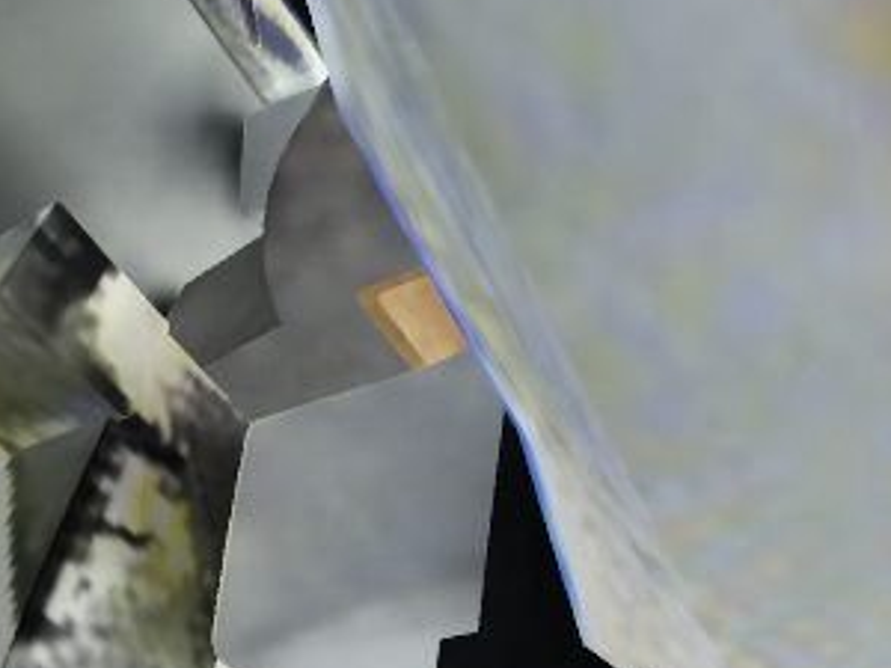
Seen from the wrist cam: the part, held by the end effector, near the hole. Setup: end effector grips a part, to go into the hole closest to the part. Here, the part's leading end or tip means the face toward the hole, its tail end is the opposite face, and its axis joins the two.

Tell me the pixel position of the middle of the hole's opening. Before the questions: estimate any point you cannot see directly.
x=588, y=312

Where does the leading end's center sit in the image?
x=476, y=413

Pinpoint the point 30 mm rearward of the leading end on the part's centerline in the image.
x=473, y=586

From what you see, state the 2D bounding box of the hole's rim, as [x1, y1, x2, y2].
[372, 175, 810, 422]

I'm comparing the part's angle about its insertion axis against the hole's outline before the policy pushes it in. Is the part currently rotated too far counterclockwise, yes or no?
No.

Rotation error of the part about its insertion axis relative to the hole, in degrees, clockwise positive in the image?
+2.6

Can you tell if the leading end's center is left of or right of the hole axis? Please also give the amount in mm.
Left, 13.8 mm

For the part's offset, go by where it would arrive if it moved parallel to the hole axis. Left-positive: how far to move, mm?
-13.8 mm

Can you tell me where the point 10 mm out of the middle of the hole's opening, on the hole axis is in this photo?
x=581, y=356

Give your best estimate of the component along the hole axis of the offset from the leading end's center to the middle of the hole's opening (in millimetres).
22.6 mm

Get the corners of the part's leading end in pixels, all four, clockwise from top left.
x=247, y=415, x=632, y=272, x=709, y=413, x=360, y=523

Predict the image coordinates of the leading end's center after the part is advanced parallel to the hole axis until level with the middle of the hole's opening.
x=502, y=310

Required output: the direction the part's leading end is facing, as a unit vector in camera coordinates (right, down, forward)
[-0.10, -0.79, 0.60]

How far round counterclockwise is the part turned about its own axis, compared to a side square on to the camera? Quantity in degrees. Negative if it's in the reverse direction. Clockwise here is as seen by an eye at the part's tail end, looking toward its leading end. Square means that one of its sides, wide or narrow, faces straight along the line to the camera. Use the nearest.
+29.3

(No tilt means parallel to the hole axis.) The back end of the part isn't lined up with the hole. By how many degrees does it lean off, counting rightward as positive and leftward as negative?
+9.1°

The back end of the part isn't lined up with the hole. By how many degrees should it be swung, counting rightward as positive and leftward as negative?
-9.1°

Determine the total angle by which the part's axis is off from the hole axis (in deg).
9.1°
